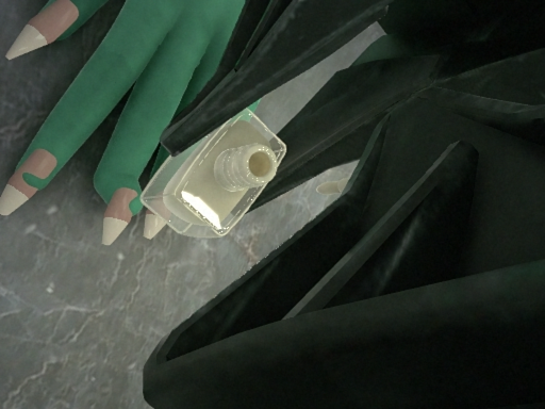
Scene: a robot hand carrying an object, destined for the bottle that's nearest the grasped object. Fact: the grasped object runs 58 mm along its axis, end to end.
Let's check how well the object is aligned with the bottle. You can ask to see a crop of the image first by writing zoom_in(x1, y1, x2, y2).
zoom_in(230, 120, 370, 260)
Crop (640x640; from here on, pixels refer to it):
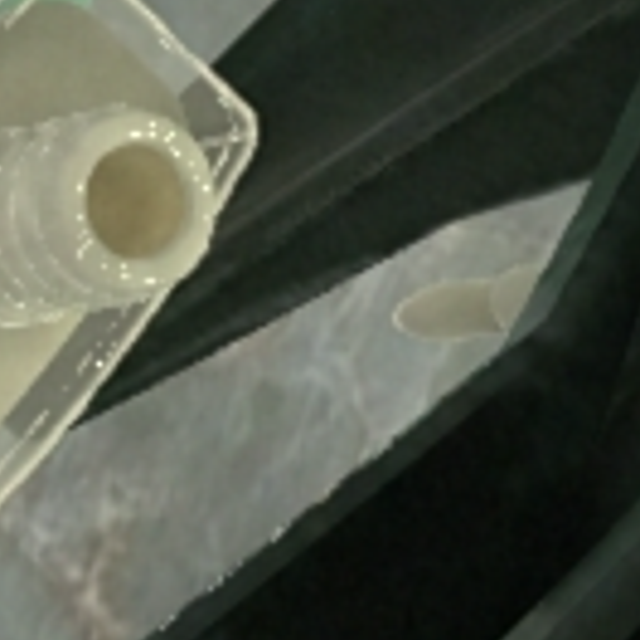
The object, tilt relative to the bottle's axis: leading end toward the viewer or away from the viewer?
away
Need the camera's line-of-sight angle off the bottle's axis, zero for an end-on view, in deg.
33 deg
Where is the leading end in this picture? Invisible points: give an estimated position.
[411, 316]
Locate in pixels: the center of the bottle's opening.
[139, 200]
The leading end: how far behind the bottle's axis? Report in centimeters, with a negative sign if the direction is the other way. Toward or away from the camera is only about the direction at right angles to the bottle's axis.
0.90
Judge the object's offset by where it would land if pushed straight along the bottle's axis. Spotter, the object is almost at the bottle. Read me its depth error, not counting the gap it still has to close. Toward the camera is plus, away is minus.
-9.0 mm
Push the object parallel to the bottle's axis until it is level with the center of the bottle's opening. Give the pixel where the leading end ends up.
[293, 333]
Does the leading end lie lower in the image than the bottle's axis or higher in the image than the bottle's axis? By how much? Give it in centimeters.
lower, 0.92 cm
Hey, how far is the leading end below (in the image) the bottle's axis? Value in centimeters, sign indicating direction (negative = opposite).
0.92
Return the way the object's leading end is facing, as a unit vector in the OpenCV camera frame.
[-0.48, 0.05, 0.87]
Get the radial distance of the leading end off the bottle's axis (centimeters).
1.28 cm
